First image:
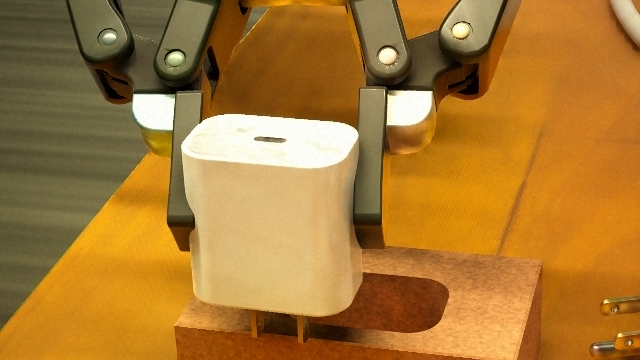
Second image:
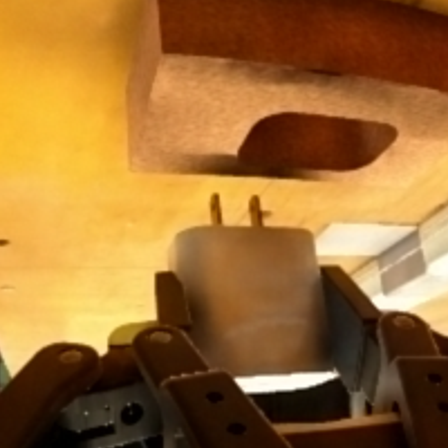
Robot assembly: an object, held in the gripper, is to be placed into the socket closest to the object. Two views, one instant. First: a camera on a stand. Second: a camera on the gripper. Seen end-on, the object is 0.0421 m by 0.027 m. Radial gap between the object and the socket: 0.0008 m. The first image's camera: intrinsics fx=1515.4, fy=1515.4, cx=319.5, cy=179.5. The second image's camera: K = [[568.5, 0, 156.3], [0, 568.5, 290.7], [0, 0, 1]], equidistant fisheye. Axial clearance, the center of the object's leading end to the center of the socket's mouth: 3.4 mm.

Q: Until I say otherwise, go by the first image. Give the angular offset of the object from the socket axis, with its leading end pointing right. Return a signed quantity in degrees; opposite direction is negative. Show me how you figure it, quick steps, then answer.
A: Leading end at (281, 337)
50 mm back along its center line: (271, 166)
If it were straight, that would be at (269, 169)
The difference has a component of 2.2 px right
At about 4.01 px/mm, that's 2.2 / 4.01 = 0.5 mm
Its rear end leans asin(0.5 / 50) = 1° that way, so its leading end points left
So: -1

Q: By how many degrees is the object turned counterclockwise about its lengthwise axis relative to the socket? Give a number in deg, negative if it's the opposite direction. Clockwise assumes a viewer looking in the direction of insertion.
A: -1

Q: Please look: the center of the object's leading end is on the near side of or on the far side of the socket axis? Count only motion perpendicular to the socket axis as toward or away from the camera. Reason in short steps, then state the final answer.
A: The first image: leading end at (281, 337), socket at (367, 299)
The second image: leading end at (233, 196), socket at (318, 144)
Let g be the gap along the axis, d the offset away from the first image's camera, and s the offset to the right in the first image
s ≈ -24.0 mm
In the first image it looks -9.1 mm out along the axis: 0.85 g + 0.53 d + 0.02 s = -9.1
In the second image it looks 10.3 mm out along the axis: 0.88 g - 0.47 d + 0.12 s = 10.3
Solving: g = 3.4 mm, d = -21.7 mm
So: near side

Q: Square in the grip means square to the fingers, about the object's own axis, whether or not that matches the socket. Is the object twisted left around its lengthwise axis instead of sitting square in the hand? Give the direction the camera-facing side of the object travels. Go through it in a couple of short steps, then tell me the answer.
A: Across its leading end, its midline runs from (255, 334) to (307, 340)
Square in the fingers, that would run from (254, 337) to (308, 338)
So it's rolled about 10° left
So: yes

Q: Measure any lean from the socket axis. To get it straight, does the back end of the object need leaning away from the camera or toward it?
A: Toward the camera

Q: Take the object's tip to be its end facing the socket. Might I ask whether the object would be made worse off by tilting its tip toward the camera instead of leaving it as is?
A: Yes
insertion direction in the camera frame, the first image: [0.05, 0.89, 0.46]
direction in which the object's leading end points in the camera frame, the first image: [0.04, 0.90, 0.44]
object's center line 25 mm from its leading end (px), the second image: (243, 273)
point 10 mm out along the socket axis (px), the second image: (325, 176)
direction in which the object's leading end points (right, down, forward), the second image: [-0.07, -0.95, 0.30]
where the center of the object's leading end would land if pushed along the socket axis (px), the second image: (232, 186)
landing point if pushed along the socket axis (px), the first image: (282, 348)

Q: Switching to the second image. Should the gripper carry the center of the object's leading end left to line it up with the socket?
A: no

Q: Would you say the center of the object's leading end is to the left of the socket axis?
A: yes

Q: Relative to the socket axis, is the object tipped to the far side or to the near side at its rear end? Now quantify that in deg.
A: 1° to the near side
